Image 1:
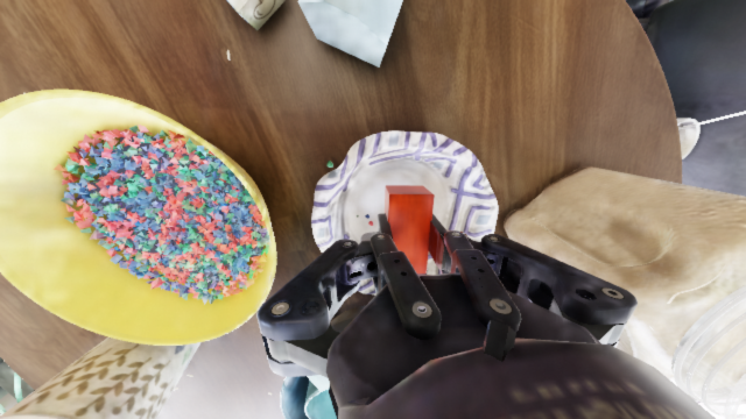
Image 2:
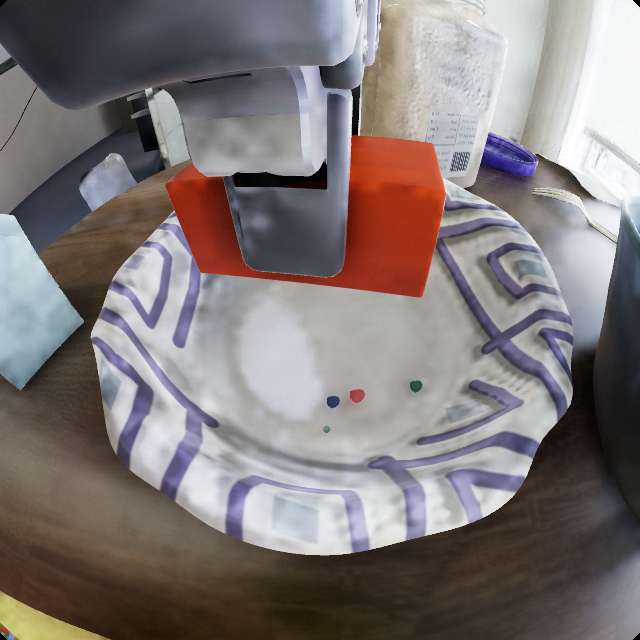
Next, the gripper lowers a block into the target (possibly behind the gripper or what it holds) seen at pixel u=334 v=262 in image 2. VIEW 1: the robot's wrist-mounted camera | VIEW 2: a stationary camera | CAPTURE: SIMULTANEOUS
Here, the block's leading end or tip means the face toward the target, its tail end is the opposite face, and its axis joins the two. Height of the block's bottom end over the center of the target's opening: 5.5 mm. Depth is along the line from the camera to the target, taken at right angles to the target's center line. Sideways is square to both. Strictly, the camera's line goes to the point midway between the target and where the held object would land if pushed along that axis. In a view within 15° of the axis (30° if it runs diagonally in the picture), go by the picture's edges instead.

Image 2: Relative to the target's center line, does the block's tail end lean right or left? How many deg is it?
left, 3.0 deg
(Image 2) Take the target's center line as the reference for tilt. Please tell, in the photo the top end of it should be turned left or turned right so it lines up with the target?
right
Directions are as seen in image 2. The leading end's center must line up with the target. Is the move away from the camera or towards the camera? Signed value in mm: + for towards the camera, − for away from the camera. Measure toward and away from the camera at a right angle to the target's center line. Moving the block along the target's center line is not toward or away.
-0.5
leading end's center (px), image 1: (402, 221)
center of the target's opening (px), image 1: (402, 225)
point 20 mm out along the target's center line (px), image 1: (407, 236)
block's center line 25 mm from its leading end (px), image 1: (408, 234)
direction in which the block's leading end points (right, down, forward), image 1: [-0.05, -0.31, 0.95]
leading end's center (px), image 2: (314, 248)
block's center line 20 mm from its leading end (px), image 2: (308, 183)
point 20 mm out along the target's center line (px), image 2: (336, 201)
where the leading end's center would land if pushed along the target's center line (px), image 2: (315, 263)
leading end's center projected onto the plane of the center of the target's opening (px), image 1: (401, 219)
